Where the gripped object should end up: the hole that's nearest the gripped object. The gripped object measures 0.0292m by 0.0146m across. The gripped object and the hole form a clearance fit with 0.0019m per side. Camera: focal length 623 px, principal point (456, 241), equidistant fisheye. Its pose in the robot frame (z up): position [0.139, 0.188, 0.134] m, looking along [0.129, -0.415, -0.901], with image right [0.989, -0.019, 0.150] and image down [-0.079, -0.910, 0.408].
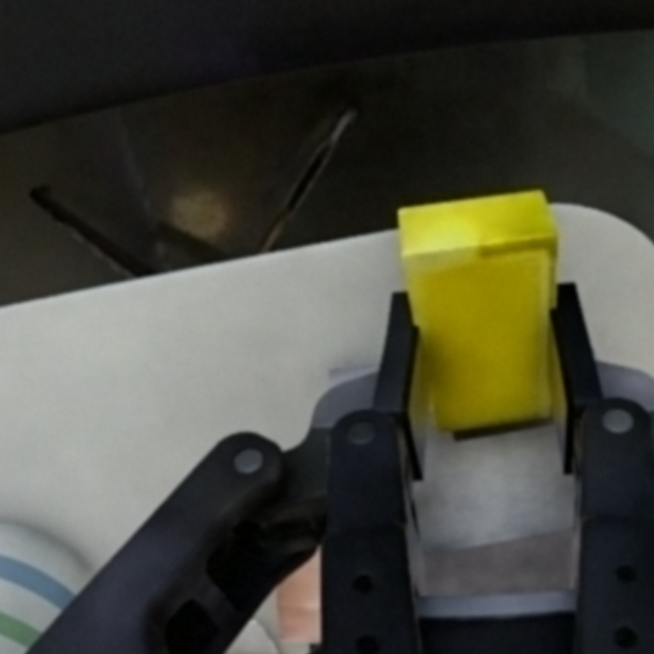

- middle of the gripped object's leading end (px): (489, 402)
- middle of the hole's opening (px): (510, 408)
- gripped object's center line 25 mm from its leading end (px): (484, 341)
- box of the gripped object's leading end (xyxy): [431, 372, 550, 434]
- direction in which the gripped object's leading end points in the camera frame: [0.08, 0.76, 0.64]
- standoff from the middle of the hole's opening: 4 mm
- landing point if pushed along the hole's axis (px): (490, 414)
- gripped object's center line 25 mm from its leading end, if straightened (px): (484, 322)
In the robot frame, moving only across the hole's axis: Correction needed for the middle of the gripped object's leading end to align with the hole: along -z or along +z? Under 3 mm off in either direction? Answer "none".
none
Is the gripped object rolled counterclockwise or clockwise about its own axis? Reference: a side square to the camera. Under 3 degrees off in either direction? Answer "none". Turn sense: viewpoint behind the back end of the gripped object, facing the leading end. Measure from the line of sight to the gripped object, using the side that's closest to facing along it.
counterclockwise
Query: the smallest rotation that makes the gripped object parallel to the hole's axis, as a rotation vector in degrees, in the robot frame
[-15, -1, -3]
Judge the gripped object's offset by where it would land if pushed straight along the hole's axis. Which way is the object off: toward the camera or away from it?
Toward the camera, 2 mm.
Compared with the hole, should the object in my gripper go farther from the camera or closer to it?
It should go farther from the camera.
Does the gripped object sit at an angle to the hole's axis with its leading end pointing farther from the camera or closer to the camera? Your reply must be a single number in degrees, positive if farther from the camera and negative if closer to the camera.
15
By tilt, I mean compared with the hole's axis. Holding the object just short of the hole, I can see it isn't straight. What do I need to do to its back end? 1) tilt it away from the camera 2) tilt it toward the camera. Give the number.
1
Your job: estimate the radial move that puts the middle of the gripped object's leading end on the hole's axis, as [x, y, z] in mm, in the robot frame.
[5.7, 0.3, -0.6]
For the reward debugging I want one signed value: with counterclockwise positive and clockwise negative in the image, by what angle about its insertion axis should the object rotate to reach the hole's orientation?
4°
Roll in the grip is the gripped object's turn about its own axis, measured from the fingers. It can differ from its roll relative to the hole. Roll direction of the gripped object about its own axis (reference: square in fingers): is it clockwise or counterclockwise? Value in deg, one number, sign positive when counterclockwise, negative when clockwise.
6
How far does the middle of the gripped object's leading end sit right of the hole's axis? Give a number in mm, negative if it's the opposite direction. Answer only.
-5
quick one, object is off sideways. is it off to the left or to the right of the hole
to the left
